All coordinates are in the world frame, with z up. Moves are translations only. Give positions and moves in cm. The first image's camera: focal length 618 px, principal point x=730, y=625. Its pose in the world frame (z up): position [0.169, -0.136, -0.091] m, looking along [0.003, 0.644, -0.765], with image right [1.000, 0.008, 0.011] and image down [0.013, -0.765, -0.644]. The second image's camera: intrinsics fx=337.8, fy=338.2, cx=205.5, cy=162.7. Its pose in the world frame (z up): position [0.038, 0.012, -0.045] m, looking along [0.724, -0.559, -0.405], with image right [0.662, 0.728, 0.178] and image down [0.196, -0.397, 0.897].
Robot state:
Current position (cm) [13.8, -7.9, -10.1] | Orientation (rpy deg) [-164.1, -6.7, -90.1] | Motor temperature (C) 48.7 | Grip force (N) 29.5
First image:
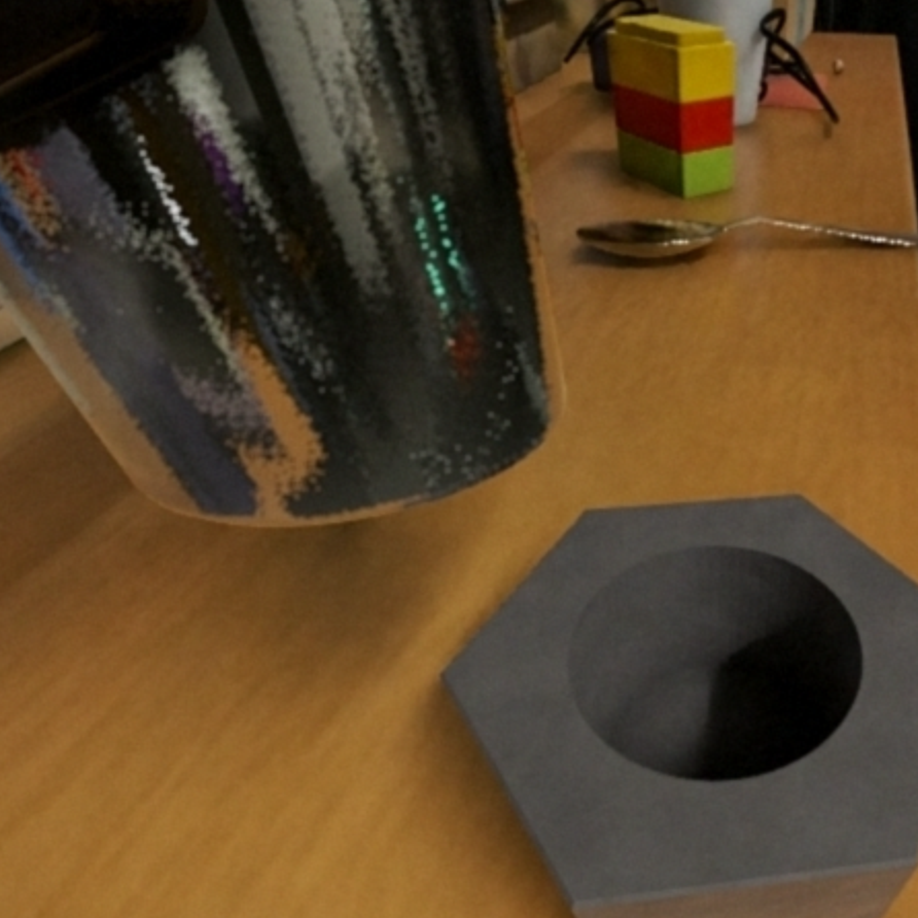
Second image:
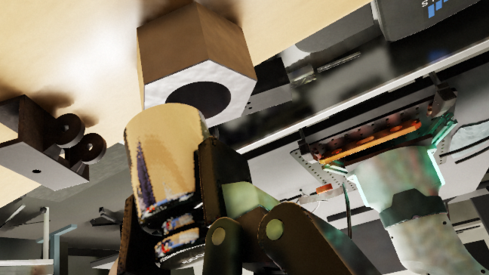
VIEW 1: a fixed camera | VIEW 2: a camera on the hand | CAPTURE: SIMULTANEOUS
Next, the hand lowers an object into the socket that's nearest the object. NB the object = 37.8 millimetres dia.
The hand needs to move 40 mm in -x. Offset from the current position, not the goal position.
[-4.0, 0.0, 0.0]
